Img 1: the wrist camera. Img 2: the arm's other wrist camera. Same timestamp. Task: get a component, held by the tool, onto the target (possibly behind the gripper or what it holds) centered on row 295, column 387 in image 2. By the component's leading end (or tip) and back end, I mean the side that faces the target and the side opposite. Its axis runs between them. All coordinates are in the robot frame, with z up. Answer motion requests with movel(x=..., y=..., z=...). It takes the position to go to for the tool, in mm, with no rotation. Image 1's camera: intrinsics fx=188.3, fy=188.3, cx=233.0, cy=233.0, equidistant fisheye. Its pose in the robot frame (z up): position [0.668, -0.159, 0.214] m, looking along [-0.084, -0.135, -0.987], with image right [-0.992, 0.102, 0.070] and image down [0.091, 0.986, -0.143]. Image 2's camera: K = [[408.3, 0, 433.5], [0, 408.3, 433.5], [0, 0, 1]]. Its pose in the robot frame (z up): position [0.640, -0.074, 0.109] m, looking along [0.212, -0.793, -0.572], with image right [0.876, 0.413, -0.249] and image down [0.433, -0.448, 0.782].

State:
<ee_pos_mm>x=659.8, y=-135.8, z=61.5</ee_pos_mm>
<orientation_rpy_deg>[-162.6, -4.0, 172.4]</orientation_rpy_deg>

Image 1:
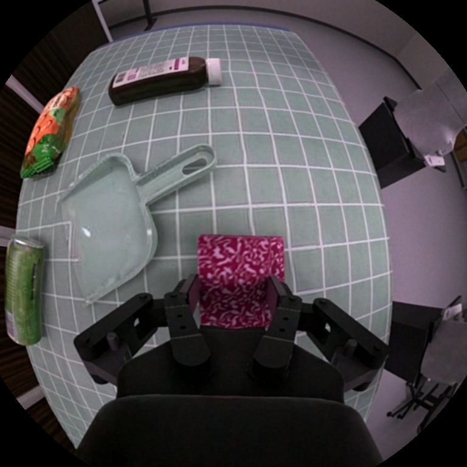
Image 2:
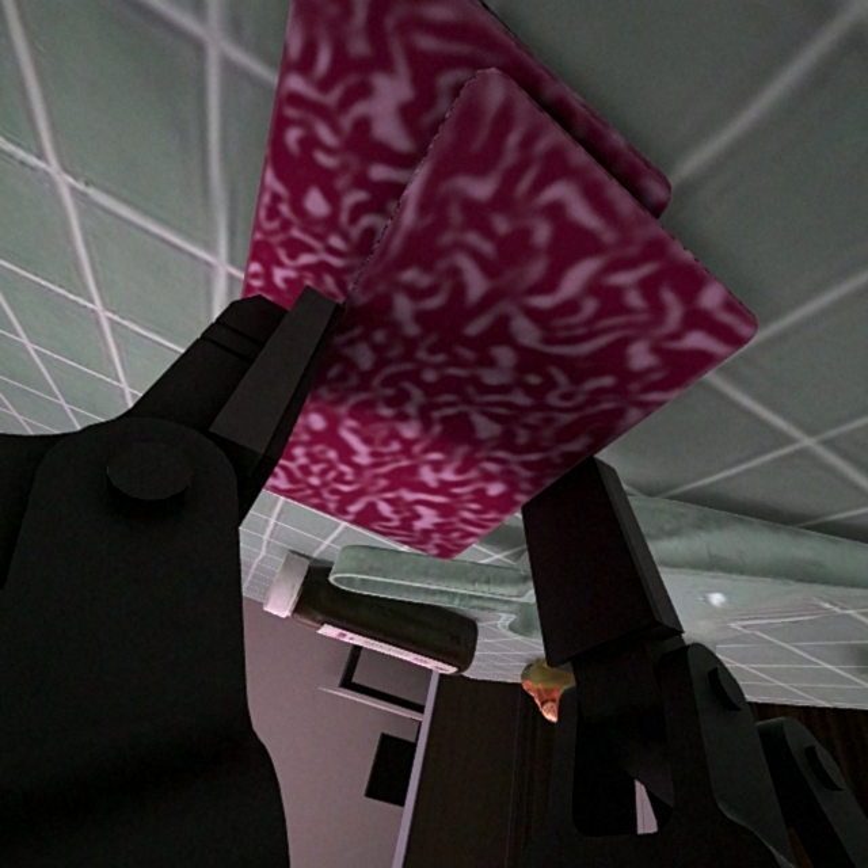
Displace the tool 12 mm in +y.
movel(x=659.8, y=-123.8, z=61.5)
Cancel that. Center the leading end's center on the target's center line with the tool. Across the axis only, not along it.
movel(x=637.7, y=-133.2, z=61.5)
